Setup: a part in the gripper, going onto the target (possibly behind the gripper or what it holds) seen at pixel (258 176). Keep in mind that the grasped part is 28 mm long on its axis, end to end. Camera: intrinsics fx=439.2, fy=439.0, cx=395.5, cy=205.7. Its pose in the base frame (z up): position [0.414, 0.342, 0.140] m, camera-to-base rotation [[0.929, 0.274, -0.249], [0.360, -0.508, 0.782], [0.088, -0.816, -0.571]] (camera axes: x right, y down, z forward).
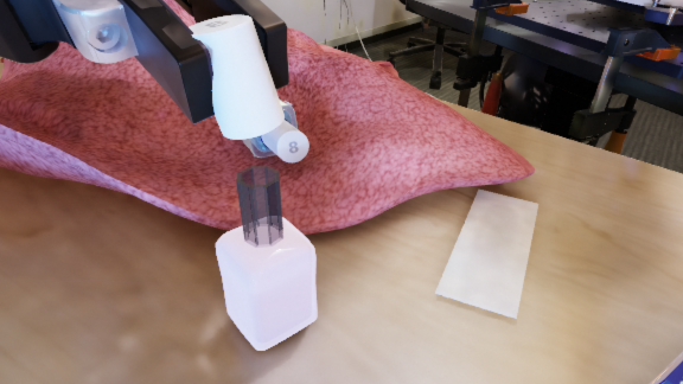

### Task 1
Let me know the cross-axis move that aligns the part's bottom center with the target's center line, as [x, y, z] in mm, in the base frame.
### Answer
[-2.0, 1.9, 0.0]

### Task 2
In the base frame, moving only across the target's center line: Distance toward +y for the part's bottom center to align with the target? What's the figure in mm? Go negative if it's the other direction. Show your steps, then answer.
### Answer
Move to the right ≈ -0.3 mm, along [0.78, 0.62, 0.00]
Move away from the viewer ≈ 2.7 mm, along [-0.62, 0.78, 0.00]
y: -0.3 × 0.62 + 2.7 × 0.78 = 1.9 mm
Final answer: 1.9

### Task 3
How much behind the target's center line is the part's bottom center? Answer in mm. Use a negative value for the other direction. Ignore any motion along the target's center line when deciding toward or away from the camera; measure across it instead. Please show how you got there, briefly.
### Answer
Bottom at [253, 124], target at [258, 176]
Gap along the axis ≈ 18.9 mm
Pushed straight on, it lands at [259, 180]
Its miss has a component of 4.6 px toward the viewer
Scale that way ≈ 1.68 px/mm
Offset = 4.6 / 1.68 = 2.7 mm
Final answer: -2.7

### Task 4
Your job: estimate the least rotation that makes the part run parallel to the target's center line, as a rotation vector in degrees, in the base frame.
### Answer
[-7, 12, 0]

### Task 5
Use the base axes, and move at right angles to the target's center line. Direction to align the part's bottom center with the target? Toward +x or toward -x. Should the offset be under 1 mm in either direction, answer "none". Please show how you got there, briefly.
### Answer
Move to the right ≈ -0.3 mm, along [0.78, 0.62, 0.00]
Move away from the viewer ≈ 2.7 mm, along [-0.62, 0.78, 0.00]
x: -0.3 × 0.78 + 2.7 × -0.62 = -1.9 mm
Final answer: -x

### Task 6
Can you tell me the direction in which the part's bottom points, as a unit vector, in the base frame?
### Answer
[0.20, 0.12, -0.97]

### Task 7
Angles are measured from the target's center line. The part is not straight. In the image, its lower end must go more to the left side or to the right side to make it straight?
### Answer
left

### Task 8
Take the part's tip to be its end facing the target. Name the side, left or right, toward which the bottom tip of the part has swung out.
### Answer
right
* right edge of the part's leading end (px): [284, 116]
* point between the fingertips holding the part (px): [240, 73]
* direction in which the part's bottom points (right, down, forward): [0.14, 0.79, 0.60]
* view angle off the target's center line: 59°
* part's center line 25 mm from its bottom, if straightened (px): [244, 32]
